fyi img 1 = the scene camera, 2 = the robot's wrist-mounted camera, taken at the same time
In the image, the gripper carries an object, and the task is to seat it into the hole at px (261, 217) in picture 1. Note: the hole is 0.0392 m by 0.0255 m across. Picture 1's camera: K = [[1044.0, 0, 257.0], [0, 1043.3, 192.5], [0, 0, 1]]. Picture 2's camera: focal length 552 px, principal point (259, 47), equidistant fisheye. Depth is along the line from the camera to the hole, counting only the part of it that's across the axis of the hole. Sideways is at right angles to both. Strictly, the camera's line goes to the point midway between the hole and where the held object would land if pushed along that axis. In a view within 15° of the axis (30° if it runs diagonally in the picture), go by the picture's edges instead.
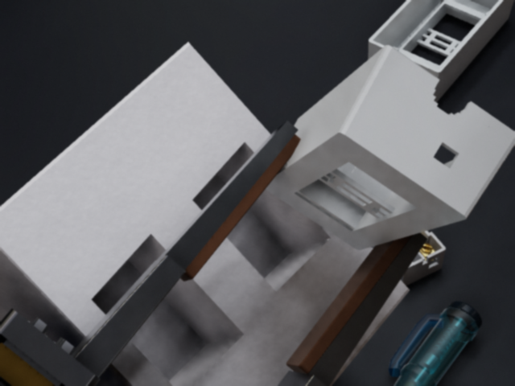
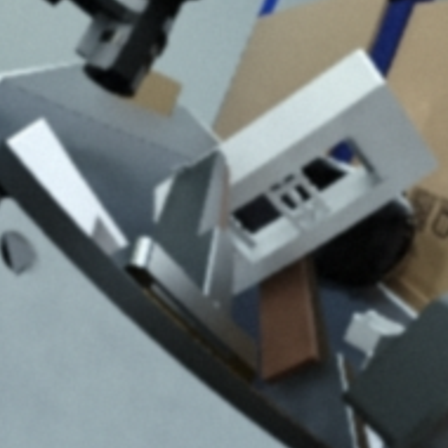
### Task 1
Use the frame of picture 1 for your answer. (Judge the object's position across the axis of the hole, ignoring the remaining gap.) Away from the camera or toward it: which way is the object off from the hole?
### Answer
away
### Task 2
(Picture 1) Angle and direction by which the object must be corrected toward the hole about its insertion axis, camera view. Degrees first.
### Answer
13° clockwise
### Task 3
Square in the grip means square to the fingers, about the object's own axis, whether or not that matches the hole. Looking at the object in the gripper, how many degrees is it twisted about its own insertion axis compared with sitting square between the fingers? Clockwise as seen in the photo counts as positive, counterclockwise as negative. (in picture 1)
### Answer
-6°
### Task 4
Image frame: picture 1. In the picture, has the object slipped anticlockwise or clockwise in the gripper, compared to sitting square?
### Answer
anticlockwise
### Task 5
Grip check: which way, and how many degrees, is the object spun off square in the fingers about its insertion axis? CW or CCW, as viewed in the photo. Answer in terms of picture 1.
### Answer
CCW 6°
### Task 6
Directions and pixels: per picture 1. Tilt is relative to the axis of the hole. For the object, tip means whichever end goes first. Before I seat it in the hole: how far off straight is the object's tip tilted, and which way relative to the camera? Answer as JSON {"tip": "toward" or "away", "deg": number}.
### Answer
{"tip": "away", "deg": 13}
